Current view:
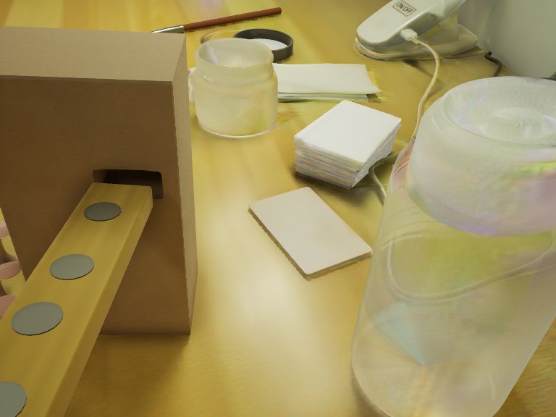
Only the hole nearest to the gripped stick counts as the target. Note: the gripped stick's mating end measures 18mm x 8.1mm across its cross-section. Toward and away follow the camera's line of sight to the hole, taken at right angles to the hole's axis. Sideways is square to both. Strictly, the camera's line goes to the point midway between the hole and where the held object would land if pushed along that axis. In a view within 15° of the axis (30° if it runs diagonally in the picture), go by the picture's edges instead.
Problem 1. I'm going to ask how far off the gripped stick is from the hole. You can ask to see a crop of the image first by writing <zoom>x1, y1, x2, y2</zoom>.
<zoom>0, 110, 290, 400</zoom>
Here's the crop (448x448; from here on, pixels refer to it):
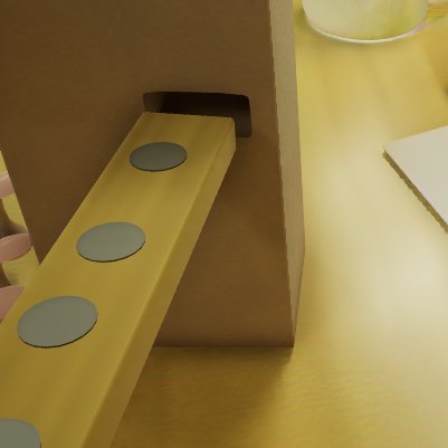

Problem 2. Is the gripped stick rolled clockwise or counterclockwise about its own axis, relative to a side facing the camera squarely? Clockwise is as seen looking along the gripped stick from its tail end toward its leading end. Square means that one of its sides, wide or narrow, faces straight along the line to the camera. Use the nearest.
Counterclockwise

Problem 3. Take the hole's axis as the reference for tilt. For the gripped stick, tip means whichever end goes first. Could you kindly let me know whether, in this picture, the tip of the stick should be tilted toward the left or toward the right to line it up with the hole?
The tip should be tilted toward the left.

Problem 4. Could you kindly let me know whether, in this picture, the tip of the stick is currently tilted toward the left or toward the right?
The tip is tilted toward the right.

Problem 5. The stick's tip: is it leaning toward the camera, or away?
away

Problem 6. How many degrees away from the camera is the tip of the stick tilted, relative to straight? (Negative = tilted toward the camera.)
6°

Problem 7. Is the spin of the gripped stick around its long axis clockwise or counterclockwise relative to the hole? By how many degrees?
Clockwise, 1°
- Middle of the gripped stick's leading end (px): (190, 130)
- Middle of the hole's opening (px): (198, 114)
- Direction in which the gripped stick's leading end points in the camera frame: [0.01, -0.50, 0.86]
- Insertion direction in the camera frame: [-0.04, -0.62, 0.78]

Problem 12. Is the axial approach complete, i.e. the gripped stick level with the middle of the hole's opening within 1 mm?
No
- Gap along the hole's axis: 5.9 mm
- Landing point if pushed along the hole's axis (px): (196, 112)
